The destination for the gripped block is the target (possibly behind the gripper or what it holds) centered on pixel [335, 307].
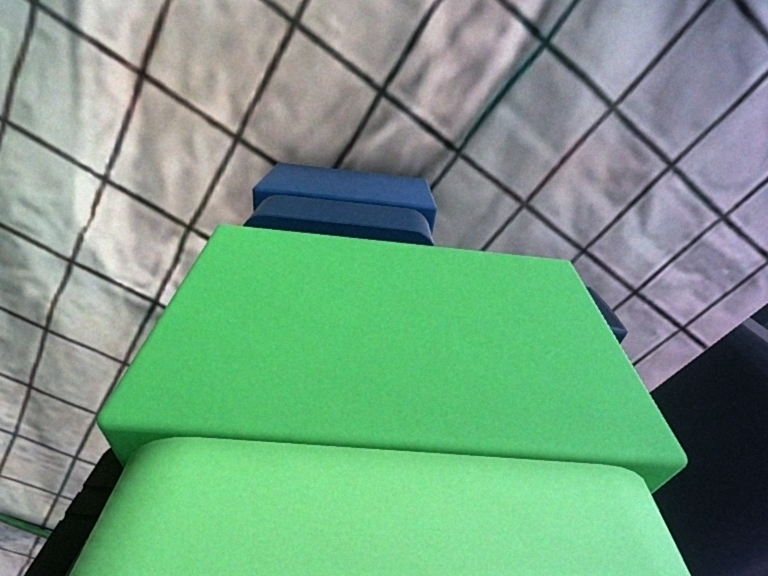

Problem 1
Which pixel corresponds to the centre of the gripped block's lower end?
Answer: (379, 358)

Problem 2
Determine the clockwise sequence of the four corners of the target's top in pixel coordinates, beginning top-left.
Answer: (236, 210), (441, 231), (412, 382), (247, 369)

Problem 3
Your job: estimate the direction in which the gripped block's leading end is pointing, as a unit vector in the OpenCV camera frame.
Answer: [0.01, -0.64, 0.77]

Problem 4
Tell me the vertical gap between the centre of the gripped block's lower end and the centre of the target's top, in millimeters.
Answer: 42 mm

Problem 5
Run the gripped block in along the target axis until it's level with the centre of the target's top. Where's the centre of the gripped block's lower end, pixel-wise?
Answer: (380, 271)

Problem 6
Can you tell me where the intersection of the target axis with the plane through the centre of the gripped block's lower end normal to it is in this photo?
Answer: (317, 401)

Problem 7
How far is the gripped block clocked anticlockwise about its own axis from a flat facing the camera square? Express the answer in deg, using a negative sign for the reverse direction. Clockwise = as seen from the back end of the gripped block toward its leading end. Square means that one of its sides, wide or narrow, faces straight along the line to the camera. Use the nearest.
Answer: -6

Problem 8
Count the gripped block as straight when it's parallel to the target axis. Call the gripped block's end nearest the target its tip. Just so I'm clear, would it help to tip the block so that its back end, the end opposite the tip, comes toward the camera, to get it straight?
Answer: Yes

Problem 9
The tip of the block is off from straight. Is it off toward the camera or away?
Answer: toward

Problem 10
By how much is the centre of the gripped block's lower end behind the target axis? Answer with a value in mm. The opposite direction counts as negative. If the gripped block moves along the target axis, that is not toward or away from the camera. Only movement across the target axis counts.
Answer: -15

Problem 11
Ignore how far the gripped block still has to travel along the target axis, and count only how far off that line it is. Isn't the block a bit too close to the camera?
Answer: Yes
